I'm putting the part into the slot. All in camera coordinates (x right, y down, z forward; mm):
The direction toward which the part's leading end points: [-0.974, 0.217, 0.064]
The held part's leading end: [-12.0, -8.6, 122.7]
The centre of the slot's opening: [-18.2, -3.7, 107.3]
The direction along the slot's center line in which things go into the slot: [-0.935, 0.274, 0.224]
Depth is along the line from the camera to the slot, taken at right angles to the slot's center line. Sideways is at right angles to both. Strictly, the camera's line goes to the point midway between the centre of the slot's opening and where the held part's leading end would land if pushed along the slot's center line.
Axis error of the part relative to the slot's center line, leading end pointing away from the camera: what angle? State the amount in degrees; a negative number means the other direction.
-9

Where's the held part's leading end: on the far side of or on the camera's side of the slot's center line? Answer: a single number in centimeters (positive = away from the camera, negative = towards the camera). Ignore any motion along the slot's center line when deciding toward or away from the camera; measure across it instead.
1.69

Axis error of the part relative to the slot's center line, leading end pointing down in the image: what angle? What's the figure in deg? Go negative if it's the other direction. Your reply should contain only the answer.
-5

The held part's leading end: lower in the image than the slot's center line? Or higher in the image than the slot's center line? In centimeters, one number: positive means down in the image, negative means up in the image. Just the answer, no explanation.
-0.14
